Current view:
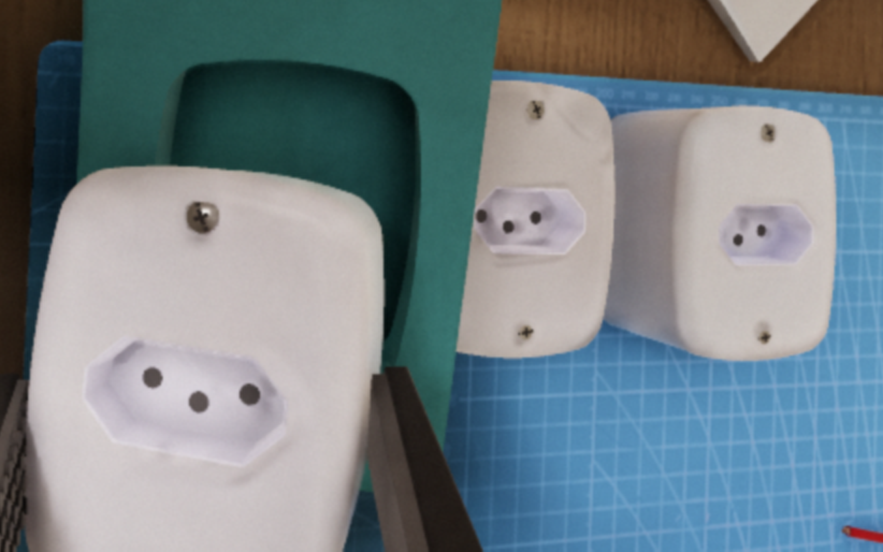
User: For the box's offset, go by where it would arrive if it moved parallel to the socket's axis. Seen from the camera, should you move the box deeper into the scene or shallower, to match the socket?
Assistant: Shallower
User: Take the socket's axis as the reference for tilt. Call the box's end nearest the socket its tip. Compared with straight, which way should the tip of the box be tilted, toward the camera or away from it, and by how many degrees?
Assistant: Toward the camera, 12.3°
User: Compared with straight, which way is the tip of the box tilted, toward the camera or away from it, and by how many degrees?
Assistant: Away from the camera, 12.3°
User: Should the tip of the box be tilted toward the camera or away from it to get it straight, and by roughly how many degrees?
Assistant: Toward the camera, 12.3°
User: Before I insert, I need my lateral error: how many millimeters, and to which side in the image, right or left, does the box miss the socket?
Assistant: 1.6 mm, left
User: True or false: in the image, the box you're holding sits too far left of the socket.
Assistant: True
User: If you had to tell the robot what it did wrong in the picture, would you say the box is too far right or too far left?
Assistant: I'd say it's too far left.
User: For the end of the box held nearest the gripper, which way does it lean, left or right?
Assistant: left
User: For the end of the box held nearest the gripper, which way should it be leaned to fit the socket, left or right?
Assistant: right
